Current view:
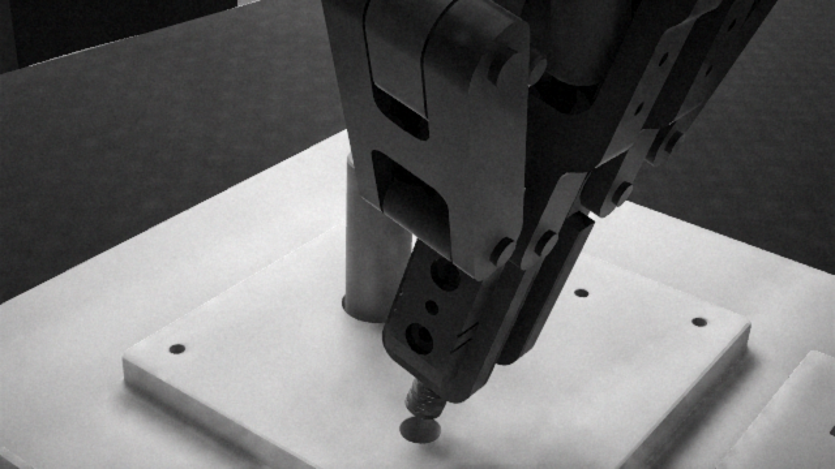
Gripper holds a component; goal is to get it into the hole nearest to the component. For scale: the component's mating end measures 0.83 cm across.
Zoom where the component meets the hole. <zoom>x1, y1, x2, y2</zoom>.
<zoom>360, 329, 500, 469</zoom>
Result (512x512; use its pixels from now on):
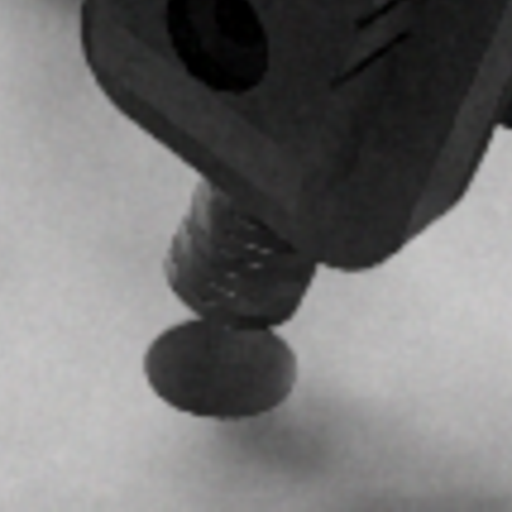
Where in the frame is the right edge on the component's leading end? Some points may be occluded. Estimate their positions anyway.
(300, 299)
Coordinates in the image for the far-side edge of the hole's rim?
(224, 317)
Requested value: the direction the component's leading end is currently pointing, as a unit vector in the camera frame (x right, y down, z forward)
[-0.31, 0.77, 0.56]
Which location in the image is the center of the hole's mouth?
(222, 366)
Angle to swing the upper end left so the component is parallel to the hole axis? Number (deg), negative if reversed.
+16
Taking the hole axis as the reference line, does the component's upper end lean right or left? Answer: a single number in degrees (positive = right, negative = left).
+16
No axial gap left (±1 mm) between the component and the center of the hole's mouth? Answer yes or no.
No
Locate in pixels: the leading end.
(232, 281)
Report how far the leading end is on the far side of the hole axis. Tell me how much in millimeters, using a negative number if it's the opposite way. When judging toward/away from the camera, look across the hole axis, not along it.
0
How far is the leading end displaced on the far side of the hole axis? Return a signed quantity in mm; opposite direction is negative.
0
